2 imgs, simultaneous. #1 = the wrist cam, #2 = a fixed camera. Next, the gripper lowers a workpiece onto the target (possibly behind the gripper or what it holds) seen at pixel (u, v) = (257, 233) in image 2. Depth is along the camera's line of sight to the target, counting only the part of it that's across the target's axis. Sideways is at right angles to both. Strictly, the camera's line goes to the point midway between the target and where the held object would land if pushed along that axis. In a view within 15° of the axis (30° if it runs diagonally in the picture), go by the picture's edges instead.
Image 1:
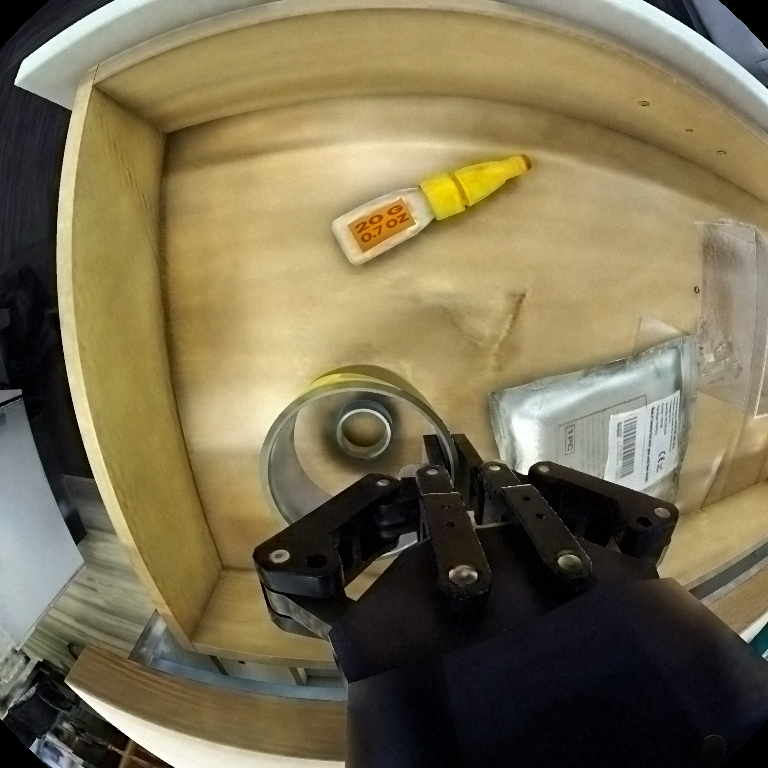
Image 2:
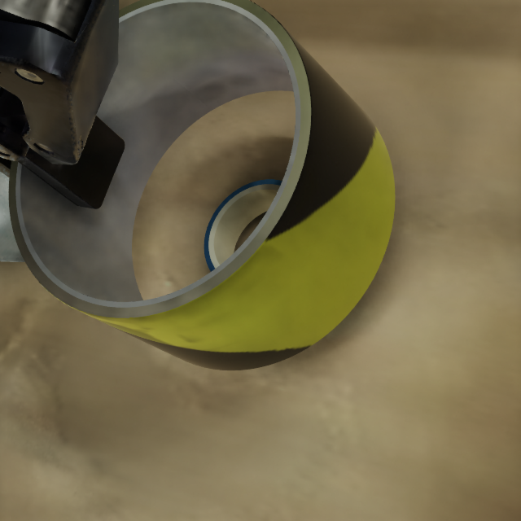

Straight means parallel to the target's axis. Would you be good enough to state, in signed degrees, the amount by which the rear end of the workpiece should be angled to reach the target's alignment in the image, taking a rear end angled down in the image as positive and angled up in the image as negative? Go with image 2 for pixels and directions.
-4.2°
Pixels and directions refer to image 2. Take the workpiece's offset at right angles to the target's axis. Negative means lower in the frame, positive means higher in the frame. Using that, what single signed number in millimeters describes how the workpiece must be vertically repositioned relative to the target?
-1.7 mm
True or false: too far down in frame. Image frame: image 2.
False
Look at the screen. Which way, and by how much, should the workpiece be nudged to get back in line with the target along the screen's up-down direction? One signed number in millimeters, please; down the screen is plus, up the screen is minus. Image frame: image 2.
+1.7 mm
